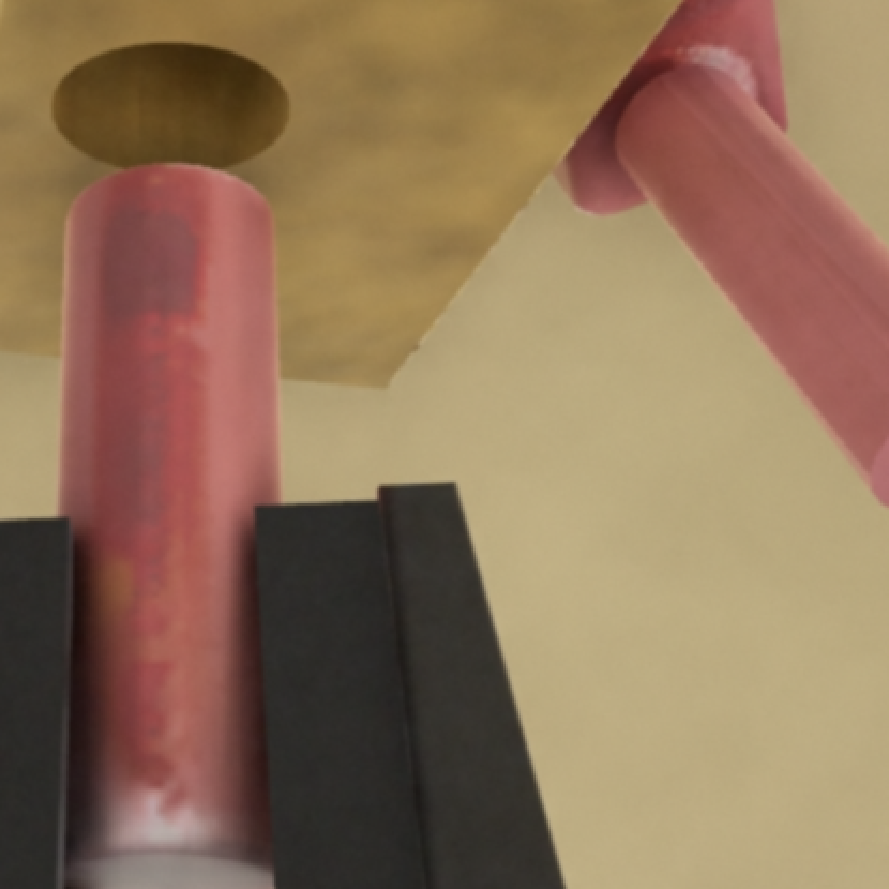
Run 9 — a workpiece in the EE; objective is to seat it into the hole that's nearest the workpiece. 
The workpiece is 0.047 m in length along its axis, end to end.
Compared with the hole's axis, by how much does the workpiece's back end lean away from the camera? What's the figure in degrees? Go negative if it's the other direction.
-4.6
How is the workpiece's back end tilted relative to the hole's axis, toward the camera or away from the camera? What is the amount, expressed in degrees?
Toward, 4.6°
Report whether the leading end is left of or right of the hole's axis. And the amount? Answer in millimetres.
Right, 0.1 mm
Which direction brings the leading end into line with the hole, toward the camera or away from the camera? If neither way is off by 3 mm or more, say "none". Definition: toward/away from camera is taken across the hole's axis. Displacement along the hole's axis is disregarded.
none
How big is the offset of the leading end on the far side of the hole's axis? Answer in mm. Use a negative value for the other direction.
1.7
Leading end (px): (169, 210)
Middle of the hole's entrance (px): (170, 112)
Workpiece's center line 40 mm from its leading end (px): (171, 761)
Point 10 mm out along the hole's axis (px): (167, 233)
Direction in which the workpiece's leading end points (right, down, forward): [0.04, -0.86, 0.51]
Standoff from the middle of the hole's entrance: 7.2 mm
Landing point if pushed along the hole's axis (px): (171, 124)
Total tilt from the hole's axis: 4.7°
